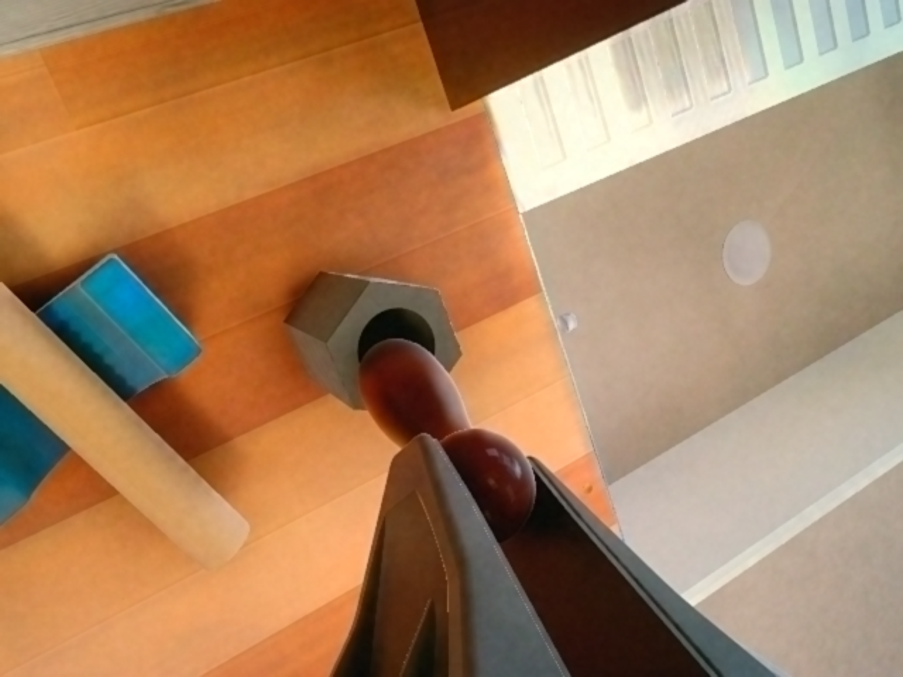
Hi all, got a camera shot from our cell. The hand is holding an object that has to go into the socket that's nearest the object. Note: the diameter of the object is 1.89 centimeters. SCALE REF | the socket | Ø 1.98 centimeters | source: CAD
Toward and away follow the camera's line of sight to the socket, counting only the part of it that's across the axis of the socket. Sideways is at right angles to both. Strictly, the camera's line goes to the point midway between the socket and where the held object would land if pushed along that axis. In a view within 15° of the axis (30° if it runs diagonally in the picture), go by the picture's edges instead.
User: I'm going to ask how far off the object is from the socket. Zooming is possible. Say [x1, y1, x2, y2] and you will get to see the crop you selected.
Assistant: [250, 160, 590, 500]
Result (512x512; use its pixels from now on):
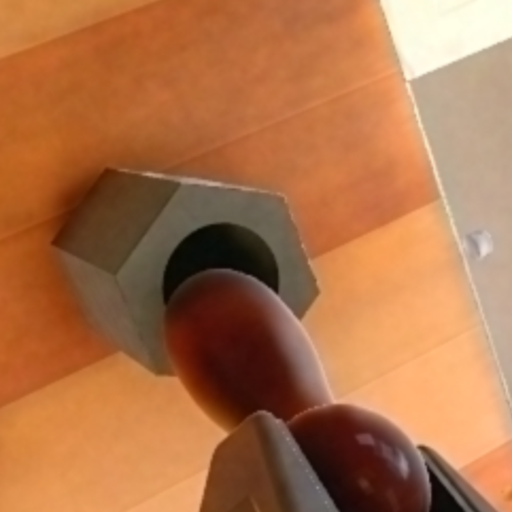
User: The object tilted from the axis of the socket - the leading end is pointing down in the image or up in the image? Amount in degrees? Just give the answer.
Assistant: up, 9°
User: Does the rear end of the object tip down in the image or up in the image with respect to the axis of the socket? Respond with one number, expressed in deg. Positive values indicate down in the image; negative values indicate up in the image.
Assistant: 9
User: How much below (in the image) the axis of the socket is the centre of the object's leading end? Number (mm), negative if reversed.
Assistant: 6
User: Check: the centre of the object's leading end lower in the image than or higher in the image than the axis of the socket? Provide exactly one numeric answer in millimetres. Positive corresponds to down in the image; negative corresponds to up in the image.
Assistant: 6
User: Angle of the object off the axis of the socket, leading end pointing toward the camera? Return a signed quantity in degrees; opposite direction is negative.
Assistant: -4
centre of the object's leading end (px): (216,319)
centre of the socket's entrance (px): (222,284)
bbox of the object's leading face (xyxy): [161, 266, 269, 372]
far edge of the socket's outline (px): (273,307)
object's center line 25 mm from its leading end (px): (254,372)
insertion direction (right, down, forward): [-0.41, -0.13, 0.90]
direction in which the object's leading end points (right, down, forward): [-0.28, -0.24, 0.93]
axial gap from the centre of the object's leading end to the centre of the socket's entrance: 4 mm
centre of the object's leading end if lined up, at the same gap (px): (230,287)
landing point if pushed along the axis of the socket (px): (207,315)
